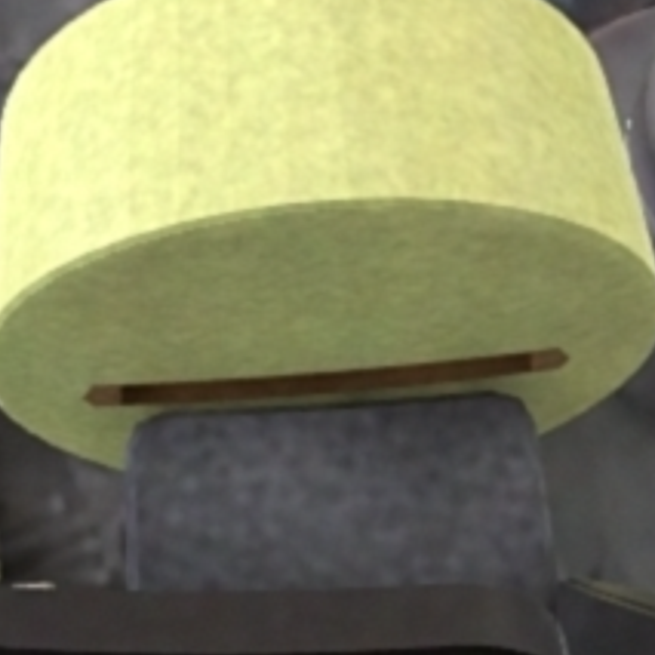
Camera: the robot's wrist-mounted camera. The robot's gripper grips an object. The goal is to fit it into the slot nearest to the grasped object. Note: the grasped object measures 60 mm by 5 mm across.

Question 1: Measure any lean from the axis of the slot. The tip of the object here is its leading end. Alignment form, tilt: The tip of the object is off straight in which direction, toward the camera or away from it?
The tip is off straight by 5.4° toward the camera.
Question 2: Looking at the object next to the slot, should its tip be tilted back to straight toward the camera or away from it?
Its tip should be tilted back away from the camera.
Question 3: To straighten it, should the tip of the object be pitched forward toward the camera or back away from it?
The tip should be pitched back away from the camera.
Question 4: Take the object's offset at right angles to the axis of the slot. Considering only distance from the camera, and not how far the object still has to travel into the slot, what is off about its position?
It is too far from the camera
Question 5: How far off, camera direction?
6 mm too far from the camera.
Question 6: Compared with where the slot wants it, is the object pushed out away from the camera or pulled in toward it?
Pushed out
